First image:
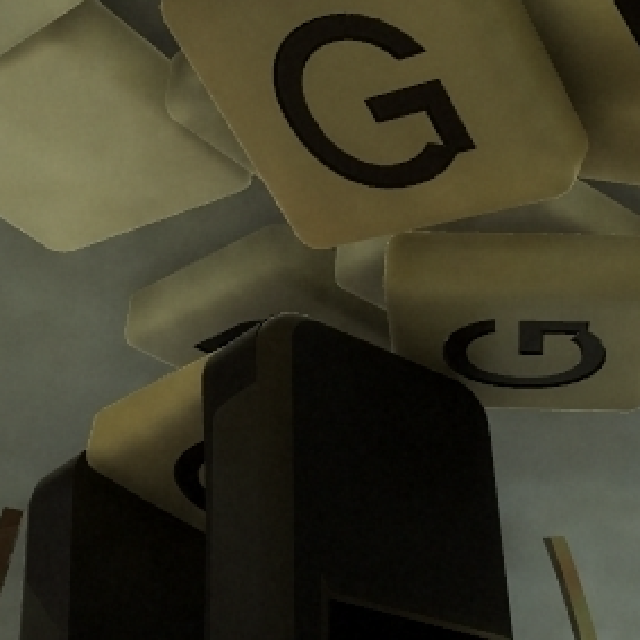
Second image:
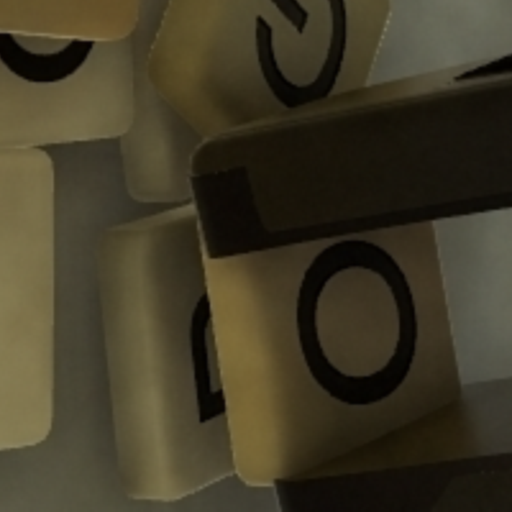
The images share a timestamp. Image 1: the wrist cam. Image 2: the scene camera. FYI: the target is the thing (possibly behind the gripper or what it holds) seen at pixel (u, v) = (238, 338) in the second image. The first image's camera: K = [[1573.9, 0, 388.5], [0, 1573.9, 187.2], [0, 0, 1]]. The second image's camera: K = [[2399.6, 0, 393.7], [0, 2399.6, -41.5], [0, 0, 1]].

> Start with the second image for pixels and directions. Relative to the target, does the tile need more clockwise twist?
No.
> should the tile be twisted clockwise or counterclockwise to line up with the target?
counterclockwise
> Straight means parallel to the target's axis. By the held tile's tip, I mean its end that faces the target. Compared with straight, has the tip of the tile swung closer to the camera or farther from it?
farther
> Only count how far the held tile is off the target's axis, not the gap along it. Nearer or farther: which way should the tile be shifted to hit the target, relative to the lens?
Farther
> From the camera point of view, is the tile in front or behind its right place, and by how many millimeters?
In front, 3 mm
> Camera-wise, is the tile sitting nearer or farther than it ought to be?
nearer
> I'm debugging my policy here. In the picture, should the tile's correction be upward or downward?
Downward
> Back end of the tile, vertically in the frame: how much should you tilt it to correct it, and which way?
6°, down
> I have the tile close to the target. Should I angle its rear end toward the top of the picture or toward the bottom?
Bottom
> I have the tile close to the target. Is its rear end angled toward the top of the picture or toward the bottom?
Top
